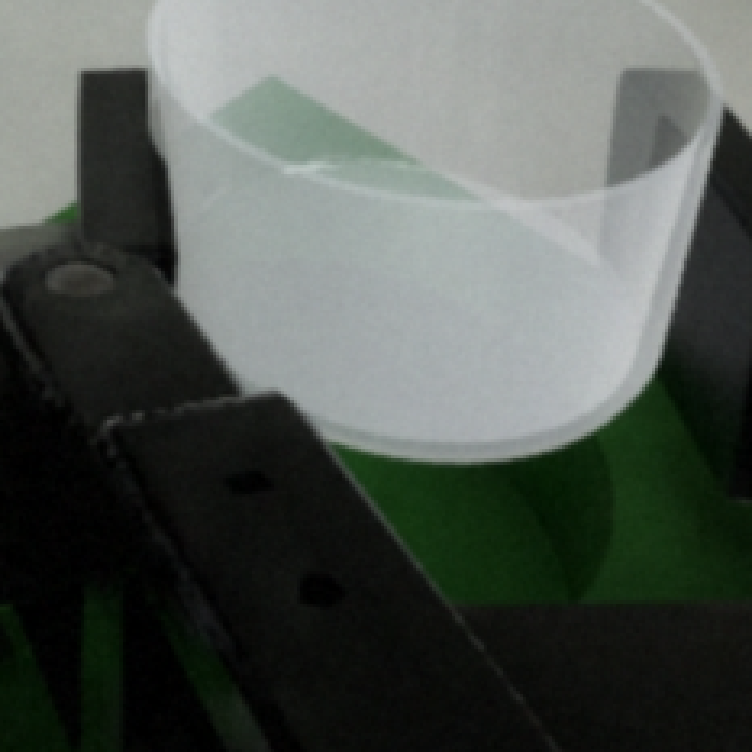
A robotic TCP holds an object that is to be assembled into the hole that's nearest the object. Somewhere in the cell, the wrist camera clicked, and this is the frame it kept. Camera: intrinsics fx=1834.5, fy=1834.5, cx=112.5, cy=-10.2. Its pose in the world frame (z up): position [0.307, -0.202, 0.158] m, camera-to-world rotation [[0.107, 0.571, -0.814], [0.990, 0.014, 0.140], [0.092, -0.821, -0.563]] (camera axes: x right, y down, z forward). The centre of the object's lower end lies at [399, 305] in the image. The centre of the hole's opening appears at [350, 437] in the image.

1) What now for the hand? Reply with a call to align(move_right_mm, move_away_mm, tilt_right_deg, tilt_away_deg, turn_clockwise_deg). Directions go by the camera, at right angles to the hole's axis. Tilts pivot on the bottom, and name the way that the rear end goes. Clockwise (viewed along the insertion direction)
align(-1.5, -6.8, 6, -4, 0)

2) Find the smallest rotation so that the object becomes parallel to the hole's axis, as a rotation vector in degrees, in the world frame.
[-4, 6, 0]

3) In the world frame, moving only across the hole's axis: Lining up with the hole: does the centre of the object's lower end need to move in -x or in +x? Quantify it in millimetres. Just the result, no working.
5.7 mm +x

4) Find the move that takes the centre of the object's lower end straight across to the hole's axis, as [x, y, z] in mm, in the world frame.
[5.7, -4.0, 0.0]

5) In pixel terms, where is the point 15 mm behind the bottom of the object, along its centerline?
[415, 166]

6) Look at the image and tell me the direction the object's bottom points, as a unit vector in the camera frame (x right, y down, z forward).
[-0.01, 0.87, 0.49]

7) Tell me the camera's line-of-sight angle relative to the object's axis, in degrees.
52

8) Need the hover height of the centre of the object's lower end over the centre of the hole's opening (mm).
10.6

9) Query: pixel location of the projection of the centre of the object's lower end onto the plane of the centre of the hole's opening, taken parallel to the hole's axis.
[379, 388]

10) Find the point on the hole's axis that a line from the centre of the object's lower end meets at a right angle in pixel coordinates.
[370, 353]
